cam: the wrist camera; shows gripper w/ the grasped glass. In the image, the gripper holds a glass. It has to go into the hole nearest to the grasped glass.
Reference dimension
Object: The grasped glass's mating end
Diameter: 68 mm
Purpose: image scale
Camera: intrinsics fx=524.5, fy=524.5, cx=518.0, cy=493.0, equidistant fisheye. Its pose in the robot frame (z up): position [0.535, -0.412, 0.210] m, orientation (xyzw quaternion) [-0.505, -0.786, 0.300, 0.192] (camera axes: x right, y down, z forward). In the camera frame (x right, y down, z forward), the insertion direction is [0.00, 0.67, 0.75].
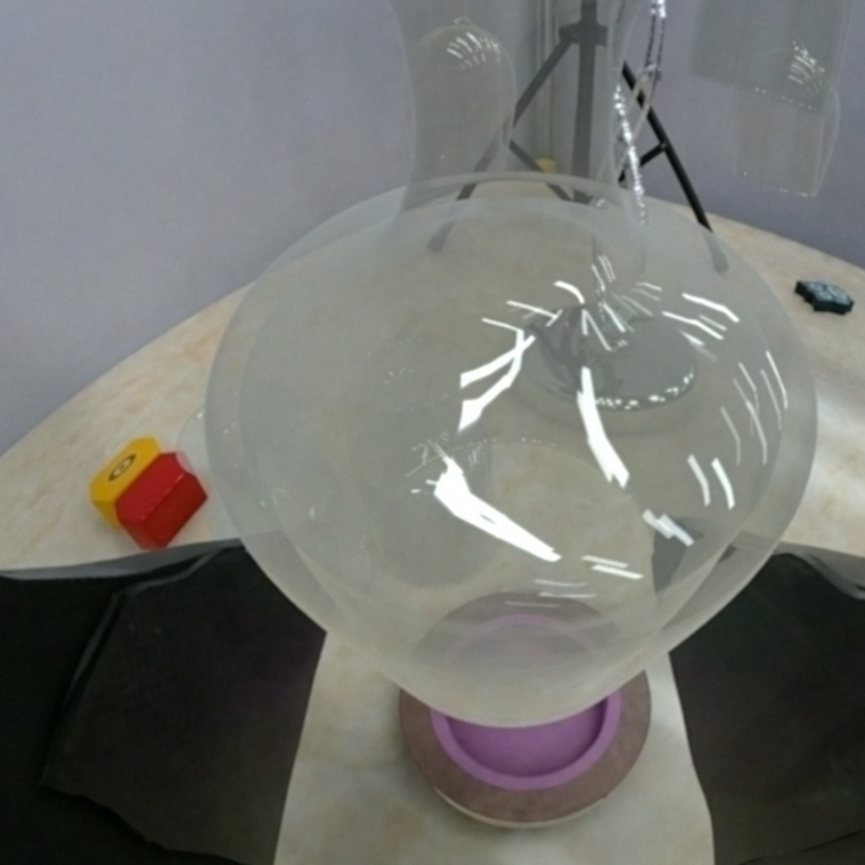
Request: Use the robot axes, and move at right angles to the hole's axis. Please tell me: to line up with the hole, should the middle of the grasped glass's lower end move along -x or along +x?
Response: -x
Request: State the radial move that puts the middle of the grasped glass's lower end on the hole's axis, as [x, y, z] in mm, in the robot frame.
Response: [-12.4, -0.6, 0.0]
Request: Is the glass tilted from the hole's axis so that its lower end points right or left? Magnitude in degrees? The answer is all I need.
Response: 1° left
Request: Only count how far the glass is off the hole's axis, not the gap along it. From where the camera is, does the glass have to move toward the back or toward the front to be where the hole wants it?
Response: back
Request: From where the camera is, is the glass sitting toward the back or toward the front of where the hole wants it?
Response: front
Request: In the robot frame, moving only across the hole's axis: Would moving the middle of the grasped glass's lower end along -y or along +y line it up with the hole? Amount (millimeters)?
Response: 1 mm -y
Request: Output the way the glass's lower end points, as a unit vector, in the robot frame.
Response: [-0.19, -0.11, -0.98]
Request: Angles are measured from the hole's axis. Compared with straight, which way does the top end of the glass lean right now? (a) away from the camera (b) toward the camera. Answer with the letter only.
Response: b
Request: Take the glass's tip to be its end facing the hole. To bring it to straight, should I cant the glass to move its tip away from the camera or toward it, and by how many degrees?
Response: Tip toward the camera, 13°
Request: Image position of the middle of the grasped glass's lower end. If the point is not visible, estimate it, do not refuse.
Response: (510, 567)
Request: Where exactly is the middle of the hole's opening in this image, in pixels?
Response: (525, 697)
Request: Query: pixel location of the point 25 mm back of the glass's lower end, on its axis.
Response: (510, 515)
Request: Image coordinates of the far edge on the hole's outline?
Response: (525, 624)
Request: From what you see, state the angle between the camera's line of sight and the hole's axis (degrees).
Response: 19
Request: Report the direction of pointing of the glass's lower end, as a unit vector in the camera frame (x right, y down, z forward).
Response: [-0.02, 0.49, 0.87]
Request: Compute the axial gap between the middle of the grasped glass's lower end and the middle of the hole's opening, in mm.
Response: 115
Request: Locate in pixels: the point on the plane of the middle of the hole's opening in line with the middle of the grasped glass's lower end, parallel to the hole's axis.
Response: (514, 723)
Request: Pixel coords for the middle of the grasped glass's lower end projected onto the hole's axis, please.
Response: (530, 525)
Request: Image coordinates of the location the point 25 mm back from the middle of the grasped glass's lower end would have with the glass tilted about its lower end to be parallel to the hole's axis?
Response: (508, 489)
